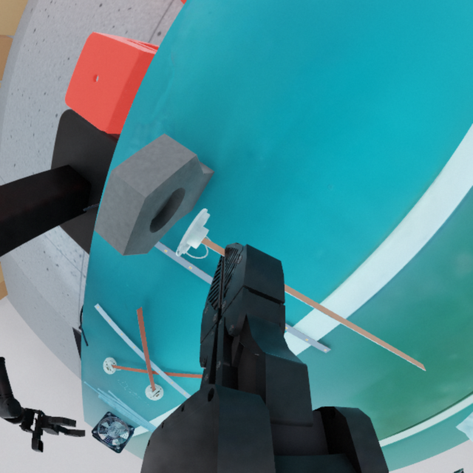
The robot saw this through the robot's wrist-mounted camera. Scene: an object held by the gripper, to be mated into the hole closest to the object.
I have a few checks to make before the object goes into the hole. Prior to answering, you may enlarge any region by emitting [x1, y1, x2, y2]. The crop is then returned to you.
[120, 100, 370, 350]
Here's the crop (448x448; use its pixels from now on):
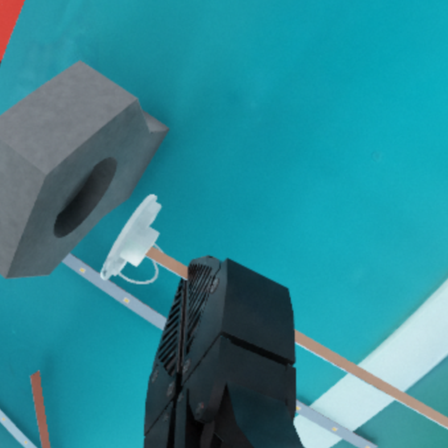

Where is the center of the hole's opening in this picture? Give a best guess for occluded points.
(86, 198)

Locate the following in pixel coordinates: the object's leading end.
(126, 235)

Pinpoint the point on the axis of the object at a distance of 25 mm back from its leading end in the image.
(176, 266)

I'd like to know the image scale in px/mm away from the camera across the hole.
0.7

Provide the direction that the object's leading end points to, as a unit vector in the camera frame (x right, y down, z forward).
[-0.85, -0.52, -0.04]

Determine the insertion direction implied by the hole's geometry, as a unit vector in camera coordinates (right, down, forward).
[-0.81, -0.59, 0.01]

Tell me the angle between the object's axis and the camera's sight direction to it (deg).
82.7

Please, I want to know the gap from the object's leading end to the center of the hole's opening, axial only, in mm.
25.1

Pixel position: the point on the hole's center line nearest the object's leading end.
(130, 231)

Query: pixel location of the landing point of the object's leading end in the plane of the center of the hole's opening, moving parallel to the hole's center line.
(81, 201)

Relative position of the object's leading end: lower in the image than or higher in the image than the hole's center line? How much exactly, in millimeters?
2.4 mm lower

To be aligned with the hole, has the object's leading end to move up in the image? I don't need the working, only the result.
Yes

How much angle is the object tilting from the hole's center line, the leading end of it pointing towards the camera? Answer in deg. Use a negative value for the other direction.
2.5

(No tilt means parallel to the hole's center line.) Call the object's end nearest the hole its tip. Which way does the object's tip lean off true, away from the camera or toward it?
Toward

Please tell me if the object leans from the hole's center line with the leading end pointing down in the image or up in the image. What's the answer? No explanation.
Down

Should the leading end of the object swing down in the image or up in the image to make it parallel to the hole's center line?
Up
